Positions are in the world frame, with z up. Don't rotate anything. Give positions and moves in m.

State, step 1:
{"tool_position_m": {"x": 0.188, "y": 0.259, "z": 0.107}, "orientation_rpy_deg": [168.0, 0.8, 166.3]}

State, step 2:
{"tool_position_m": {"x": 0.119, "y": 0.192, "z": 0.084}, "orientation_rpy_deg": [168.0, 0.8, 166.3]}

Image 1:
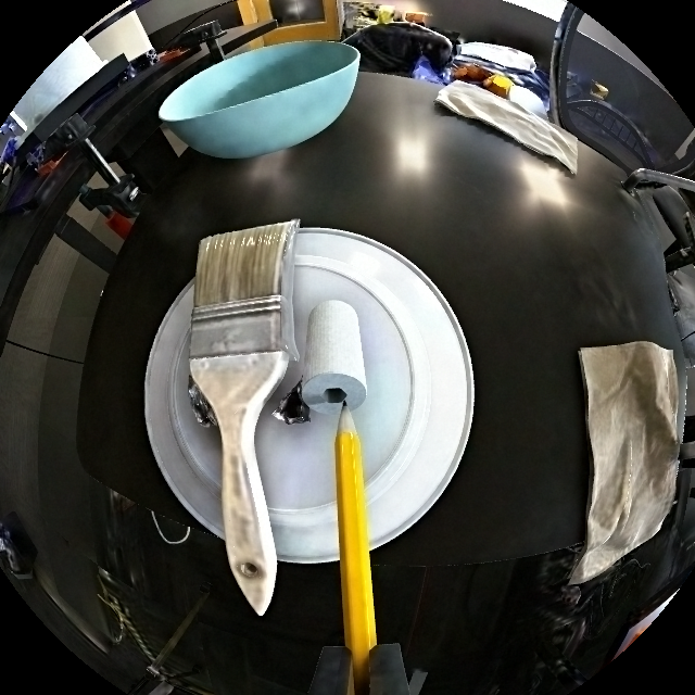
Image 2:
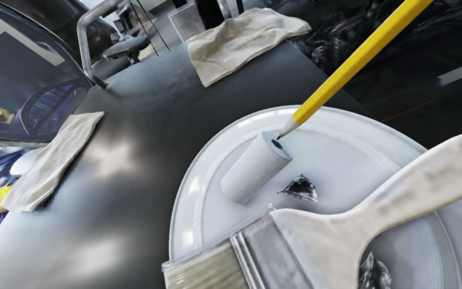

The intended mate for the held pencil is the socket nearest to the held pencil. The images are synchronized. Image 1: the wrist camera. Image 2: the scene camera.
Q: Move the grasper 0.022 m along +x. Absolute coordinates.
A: {"x": 0.141, "y": 0.192, "z": 0.084}

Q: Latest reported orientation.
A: [168.0, 0.8, 166.3]

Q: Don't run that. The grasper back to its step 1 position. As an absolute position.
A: {"x": 0.188, "y": 0.259, "z": 0.107}
